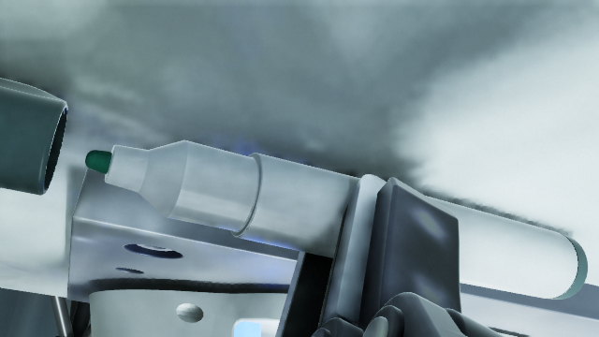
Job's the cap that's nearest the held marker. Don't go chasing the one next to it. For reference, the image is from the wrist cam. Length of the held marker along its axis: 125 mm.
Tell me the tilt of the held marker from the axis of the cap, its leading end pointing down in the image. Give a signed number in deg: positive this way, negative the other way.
-1
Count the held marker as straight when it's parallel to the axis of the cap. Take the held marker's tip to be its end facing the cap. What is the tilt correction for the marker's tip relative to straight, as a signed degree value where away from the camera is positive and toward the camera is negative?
+5°
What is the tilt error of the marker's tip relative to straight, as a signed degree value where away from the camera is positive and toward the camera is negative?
-5°
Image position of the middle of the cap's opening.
(55, 148)
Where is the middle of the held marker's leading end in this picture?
(85, 157)
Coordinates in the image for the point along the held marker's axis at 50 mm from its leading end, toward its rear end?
(329, 214)
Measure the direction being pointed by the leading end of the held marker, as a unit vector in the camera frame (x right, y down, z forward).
[-0.88, -0.23, -0.40]
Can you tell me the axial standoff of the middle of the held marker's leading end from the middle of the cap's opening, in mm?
5.2 mm
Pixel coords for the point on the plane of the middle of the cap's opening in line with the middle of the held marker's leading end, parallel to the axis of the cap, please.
(54, 150)
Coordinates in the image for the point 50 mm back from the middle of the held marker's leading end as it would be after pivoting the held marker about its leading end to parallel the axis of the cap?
(338, 213)
